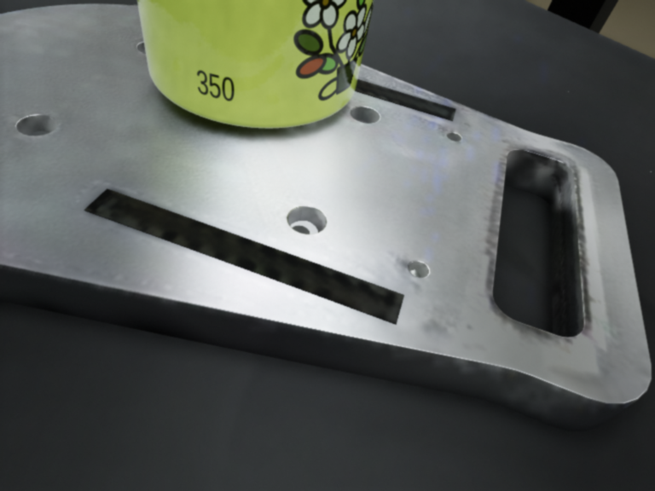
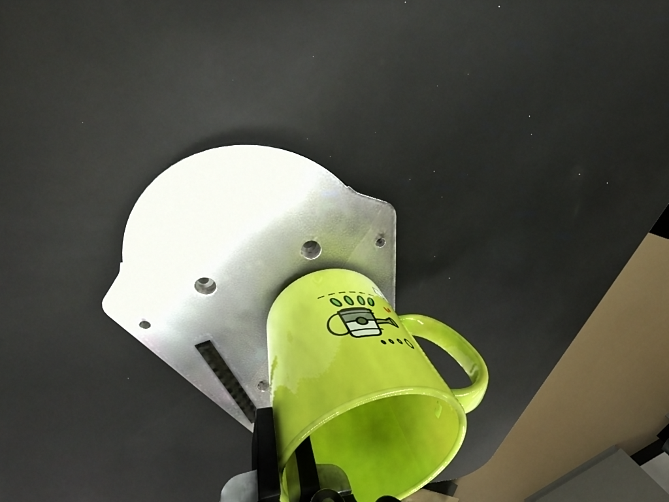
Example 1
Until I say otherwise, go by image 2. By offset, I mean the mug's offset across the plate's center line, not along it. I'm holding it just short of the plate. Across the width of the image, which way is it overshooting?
To the right.
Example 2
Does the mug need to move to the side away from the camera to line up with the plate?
Yes
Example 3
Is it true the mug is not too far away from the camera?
Yes
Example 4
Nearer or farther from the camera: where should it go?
farther
